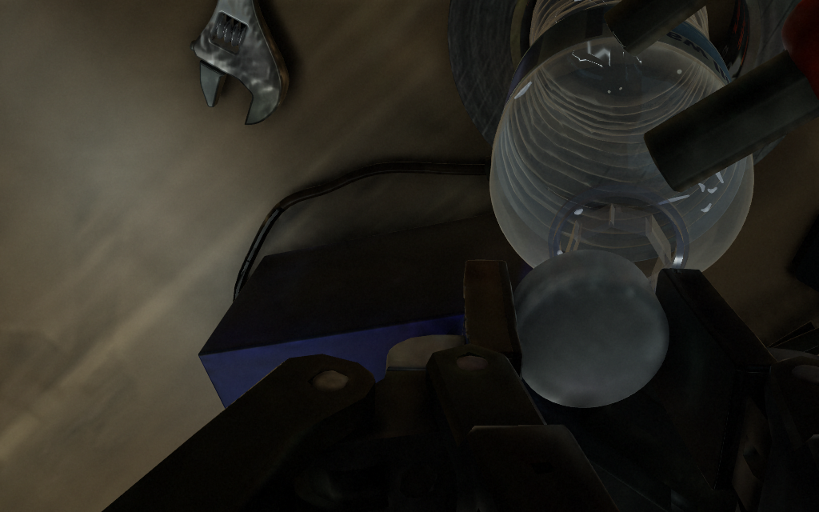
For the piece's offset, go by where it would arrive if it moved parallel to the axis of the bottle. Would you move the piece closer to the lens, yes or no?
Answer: No
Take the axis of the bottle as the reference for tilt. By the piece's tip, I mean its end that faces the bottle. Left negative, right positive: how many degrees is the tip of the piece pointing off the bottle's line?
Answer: -12°
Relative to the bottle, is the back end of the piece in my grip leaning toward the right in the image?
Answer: Yes
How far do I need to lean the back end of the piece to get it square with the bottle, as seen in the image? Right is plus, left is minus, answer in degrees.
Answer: -12°
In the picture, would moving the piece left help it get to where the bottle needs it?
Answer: No
